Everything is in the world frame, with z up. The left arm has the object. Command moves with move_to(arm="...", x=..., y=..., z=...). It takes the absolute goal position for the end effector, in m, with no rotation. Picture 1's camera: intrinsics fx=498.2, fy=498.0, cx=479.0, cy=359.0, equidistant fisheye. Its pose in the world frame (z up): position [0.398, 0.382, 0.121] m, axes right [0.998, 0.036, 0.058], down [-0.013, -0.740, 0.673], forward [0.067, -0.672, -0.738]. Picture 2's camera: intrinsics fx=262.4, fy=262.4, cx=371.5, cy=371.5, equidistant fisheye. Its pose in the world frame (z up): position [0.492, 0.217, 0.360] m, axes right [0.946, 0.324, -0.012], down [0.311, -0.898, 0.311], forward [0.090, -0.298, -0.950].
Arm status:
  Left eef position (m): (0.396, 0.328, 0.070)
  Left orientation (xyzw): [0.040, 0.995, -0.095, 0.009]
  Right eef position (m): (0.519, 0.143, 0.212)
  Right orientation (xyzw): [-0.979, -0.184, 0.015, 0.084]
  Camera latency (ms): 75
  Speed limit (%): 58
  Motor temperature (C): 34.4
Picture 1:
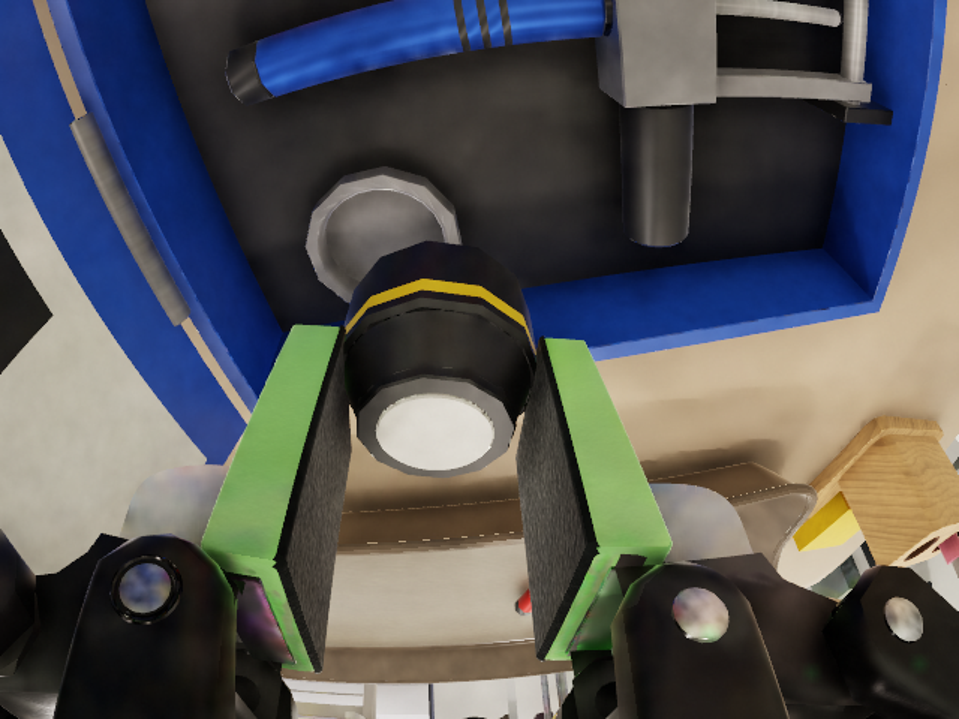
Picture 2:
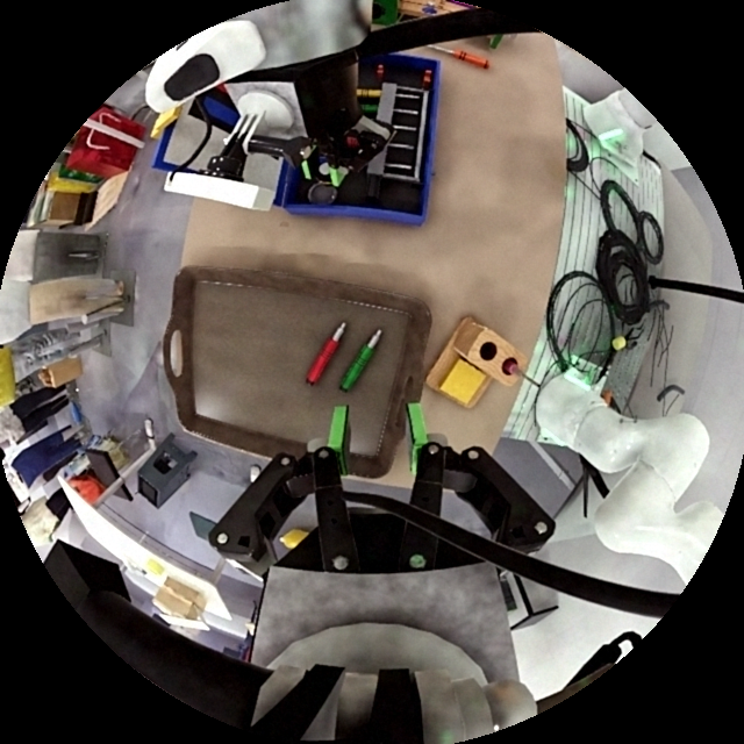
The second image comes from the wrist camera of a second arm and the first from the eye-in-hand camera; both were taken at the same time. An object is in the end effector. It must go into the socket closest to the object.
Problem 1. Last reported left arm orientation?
[0.040, 0.995, -0.095, 0.009]
